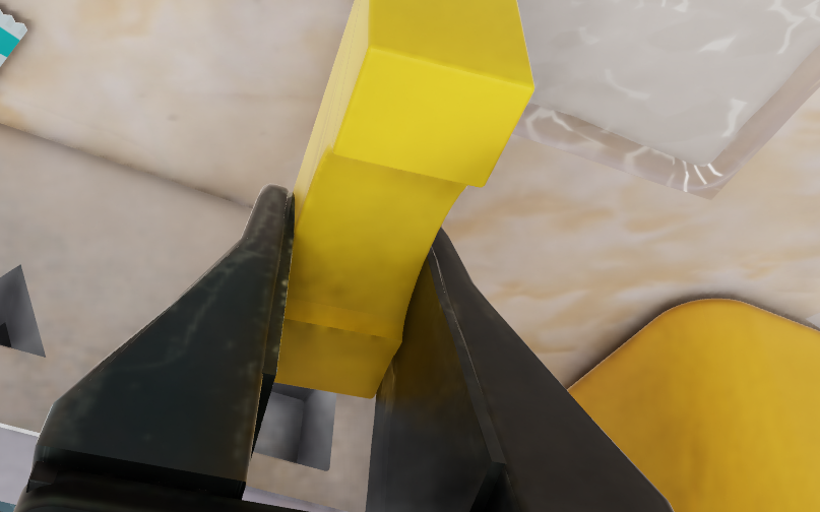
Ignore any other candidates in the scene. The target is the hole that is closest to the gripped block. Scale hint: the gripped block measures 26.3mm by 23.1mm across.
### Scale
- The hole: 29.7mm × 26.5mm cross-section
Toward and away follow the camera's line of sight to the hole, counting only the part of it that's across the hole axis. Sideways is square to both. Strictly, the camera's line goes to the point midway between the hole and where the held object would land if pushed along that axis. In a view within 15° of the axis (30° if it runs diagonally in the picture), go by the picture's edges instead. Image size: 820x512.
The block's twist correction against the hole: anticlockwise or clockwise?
The twist correction is clockwise.
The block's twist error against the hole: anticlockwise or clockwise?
The twist error is anticlockwise.
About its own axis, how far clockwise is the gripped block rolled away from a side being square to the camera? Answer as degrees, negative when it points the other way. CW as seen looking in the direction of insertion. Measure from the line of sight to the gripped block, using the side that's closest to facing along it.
-15
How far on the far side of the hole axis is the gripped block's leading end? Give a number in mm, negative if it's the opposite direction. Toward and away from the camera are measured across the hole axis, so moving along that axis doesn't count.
-2.7
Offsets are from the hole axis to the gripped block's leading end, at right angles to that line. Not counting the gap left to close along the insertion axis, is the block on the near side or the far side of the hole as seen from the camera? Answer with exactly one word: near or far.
near
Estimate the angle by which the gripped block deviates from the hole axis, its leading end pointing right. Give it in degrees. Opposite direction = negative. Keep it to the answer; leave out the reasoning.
8
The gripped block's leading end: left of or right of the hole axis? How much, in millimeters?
Left, 0.9 mm
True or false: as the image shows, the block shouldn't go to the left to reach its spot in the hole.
True
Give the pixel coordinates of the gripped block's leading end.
(317, 334)
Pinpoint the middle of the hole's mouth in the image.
(279, 394)
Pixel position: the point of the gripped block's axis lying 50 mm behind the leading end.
(393, 149)
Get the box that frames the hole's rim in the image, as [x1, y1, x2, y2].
[209, 321, 340, 472]
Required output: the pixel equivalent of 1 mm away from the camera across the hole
3.9
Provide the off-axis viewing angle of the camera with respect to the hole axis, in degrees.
35°
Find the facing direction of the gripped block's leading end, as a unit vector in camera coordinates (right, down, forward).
[-0.28, 0.69, 0.66]
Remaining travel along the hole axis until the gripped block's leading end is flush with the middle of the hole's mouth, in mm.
27.7 mm
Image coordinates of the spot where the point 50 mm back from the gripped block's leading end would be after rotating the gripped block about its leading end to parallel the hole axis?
(434, 172)
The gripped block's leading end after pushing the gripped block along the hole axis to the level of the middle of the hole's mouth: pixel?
(269, 400)
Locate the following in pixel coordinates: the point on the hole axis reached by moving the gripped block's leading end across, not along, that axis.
(327, 328)
